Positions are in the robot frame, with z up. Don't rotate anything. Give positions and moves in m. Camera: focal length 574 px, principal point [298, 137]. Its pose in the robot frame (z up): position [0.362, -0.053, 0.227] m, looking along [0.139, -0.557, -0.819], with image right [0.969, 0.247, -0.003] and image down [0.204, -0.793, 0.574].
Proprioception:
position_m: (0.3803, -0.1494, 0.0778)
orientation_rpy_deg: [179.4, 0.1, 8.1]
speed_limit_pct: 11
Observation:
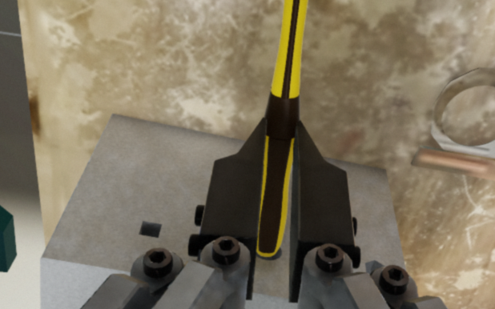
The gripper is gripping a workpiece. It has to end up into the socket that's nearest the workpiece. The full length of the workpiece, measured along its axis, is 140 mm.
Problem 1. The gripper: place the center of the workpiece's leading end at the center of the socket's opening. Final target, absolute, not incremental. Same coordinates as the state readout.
(0.3807, -0.1507, 0.0743)
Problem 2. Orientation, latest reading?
[179.4, 0.1, 8.1]
